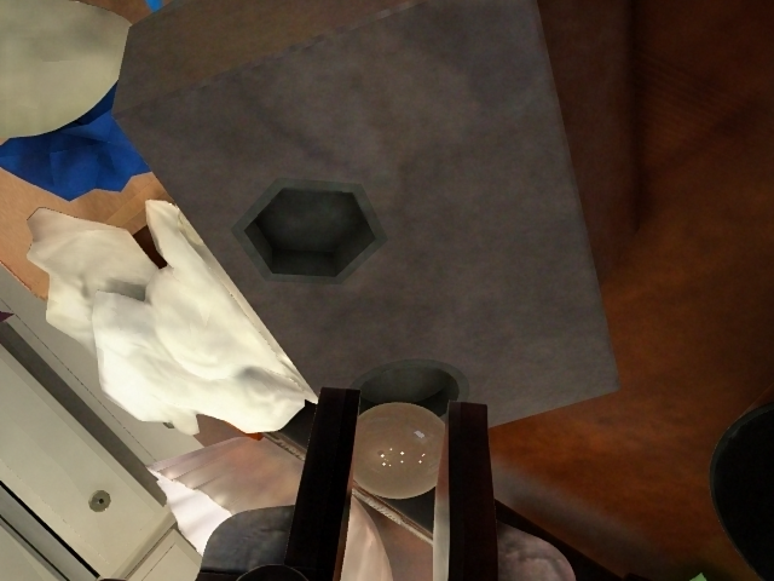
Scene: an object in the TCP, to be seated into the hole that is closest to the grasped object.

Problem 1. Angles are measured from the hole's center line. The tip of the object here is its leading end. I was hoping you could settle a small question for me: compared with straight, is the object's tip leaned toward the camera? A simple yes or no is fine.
No
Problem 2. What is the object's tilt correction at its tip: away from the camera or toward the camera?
The tip needs 17° toward the camera.
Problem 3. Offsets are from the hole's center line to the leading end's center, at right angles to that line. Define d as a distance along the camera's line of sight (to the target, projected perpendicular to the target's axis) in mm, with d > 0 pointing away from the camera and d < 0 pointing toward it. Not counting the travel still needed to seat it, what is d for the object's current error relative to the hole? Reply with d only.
-9.0
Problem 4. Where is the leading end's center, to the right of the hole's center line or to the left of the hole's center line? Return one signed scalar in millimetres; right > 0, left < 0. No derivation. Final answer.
-2.5
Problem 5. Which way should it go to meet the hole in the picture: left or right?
Right
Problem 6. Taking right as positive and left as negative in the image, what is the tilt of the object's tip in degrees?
7°
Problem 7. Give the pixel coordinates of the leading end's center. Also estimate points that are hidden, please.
[398, 435]
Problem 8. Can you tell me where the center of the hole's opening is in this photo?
[406, 398]
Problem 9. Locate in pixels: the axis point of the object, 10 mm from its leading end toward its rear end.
[396, 474]
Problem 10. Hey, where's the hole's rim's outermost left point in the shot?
[353, 406]
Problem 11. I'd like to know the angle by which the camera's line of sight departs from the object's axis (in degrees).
41 deg
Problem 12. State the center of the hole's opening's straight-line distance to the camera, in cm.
16.5 cm
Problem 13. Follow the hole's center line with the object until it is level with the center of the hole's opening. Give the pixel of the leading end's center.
[389, 373]
